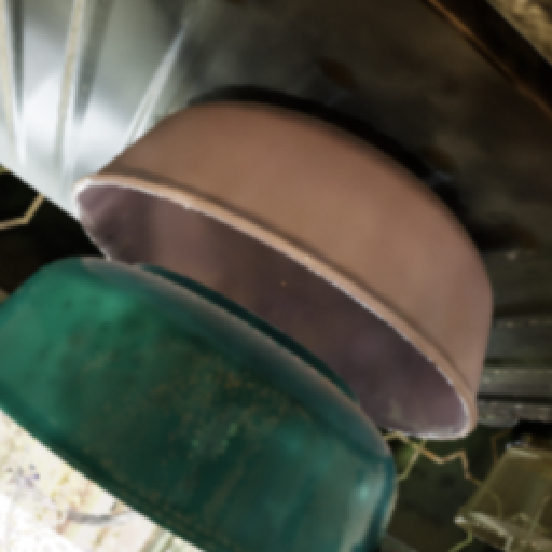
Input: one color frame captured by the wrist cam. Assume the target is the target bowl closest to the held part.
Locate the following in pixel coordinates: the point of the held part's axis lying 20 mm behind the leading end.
(201, 408)
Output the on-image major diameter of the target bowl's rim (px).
447
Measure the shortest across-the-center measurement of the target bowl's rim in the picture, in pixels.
113
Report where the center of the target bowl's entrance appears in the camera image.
(260, 326)
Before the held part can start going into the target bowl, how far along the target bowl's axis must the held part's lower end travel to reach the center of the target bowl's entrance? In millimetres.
6 mm
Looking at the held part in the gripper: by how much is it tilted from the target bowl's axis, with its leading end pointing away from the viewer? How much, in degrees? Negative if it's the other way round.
-1
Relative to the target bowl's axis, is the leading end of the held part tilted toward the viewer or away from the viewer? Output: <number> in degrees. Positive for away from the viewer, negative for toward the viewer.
-1
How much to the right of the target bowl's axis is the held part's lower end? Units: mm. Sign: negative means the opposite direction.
-2
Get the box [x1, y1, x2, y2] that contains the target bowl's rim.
[77, 185, 464, 433]
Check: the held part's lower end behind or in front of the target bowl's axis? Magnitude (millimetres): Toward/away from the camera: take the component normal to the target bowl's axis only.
Hard to tell from this view: somewhere between 9 mm in front and 2 mm behind. I'd look again from closer, or from another side.
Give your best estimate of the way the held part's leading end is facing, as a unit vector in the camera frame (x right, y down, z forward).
[0.53, -0.81, 0.27]
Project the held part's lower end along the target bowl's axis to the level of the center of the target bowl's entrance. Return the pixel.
(255, 322)
